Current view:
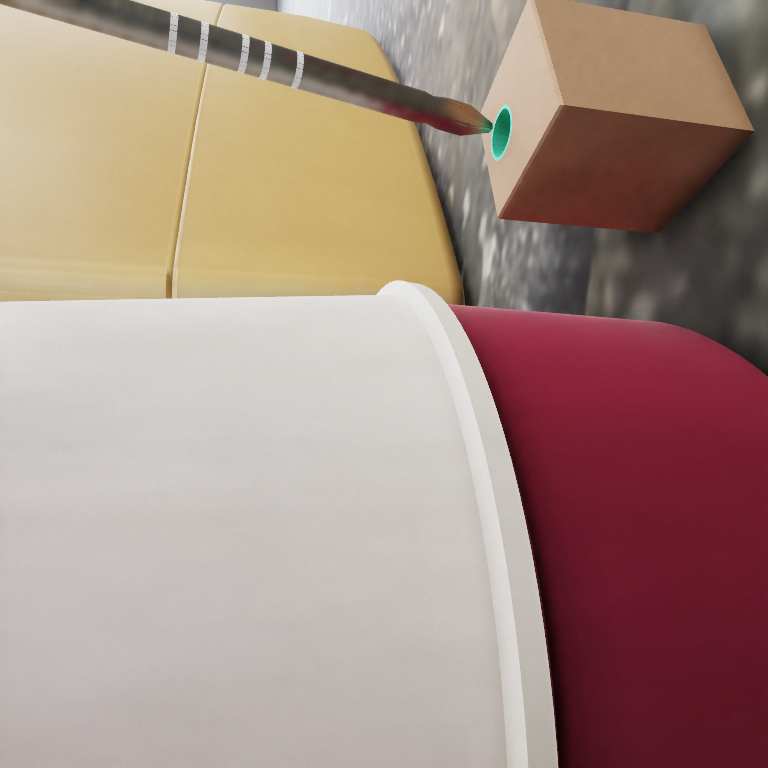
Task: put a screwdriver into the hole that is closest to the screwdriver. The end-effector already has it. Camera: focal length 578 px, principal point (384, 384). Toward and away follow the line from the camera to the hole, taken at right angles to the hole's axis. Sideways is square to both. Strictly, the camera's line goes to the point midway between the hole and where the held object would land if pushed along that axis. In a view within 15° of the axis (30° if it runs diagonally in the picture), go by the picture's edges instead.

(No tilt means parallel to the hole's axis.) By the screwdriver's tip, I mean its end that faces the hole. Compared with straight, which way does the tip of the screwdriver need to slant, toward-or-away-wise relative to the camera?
Toward the camera
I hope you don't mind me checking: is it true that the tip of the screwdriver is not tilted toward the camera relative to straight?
Yes
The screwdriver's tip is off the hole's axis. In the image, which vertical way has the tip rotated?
Down
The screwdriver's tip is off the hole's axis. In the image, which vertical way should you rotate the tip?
Up
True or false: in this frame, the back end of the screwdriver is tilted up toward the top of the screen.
True
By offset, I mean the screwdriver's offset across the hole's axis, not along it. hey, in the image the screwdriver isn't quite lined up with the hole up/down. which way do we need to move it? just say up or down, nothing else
down
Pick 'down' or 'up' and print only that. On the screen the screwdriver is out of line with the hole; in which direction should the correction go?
down
